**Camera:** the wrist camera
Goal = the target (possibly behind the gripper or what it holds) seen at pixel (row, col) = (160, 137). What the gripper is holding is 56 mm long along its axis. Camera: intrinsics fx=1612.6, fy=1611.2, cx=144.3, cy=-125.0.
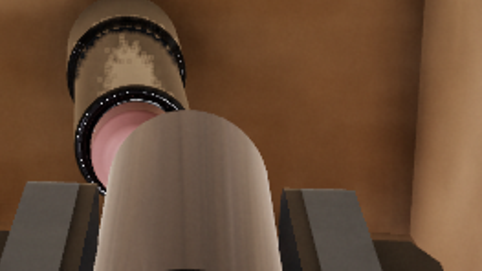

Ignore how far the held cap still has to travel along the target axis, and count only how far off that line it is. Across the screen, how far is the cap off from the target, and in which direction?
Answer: 5.4 mm to the right
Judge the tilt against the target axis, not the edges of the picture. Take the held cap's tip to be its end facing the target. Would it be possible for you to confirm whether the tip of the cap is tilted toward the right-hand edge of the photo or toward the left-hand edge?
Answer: It is tilted toward the right-hand edge.
